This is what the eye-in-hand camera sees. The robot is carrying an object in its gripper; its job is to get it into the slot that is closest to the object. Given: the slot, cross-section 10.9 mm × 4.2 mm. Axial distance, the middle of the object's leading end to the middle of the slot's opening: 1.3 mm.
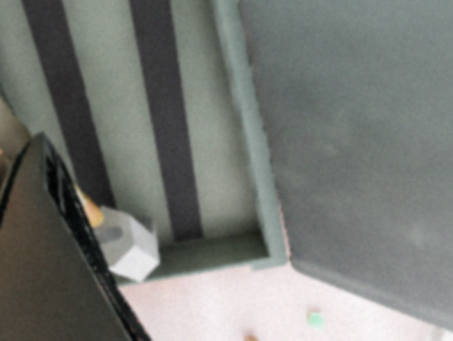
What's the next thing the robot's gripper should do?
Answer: Tilt the object's back end 4° to the right and 12° toward the bottom of the picture, pivoting on its leading end. Turn it 7° clockwise, as seen from its back end. Move the object 5.0 mm to the right and 3.8 mm toward the bottom of the picture. Then guide it straight in.
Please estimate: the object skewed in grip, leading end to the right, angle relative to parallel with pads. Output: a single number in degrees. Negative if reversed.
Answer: 0
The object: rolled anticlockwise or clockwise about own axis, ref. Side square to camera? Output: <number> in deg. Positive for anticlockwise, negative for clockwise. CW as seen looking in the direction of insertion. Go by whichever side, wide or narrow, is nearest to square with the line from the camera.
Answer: -27
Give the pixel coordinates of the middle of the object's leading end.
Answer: (90, 223)
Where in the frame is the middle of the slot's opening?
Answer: (106, 235)
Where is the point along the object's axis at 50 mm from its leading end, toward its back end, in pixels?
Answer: (14, 140)
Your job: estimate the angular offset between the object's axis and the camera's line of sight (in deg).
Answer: 33°
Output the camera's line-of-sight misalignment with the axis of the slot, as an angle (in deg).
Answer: 21°
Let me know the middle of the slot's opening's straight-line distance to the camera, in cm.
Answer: 15.9 cm
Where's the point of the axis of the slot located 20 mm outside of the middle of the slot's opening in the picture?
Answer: (85, 222)
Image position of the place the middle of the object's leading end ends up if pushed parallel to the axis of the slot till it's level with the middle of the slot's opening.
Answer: (91, 224)
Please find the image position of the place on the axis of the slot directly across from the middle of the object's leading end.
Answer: (105, 235)
